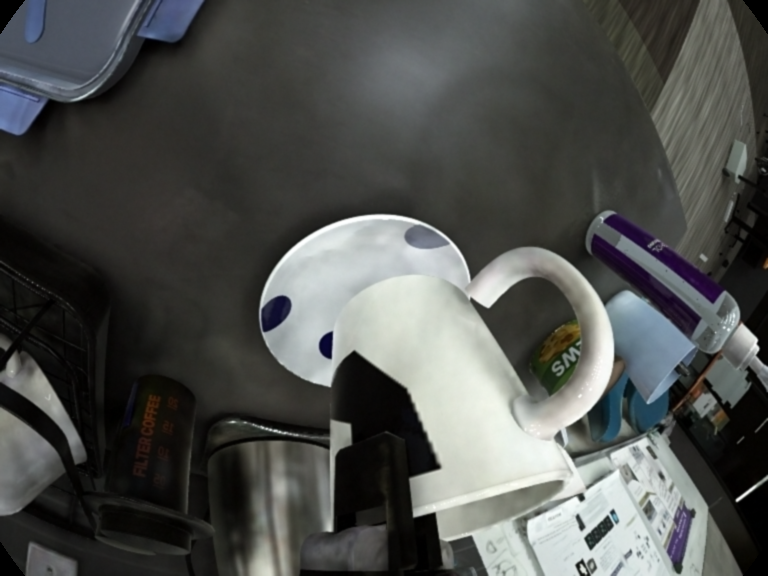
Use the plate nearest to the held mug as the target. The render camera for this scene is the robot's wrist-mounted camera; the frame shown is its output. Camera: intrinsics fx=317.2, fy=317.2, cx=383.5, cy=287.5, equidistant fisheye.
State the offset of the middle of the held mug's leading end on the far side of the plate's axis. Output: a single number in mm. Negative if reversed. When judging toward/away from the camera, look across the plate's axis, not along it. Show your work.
Leading end at (404, 330), plate at (371, 319)
Gap along the axis ≈ 28.3 mm
Pushed straight in, it lands at (390, 300)
Its miss has a component of 11.1 px to the near side
Scale that way ≈ 1.2 px/mm
Offset = 11.1 / 1.2 = 9.2 mm
So: -9.2
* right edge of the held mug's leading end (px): (469, 309)
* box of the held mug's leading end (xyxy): [334, 272, 470, 374]
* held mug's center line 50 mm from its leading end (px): (425, 407)
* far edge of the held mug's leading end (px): (417, 370)
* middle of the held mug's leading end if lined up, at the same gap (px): (382, 351)
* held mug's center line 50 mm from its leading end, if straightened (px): (437, 404)
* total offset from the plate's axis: 18.1 mm
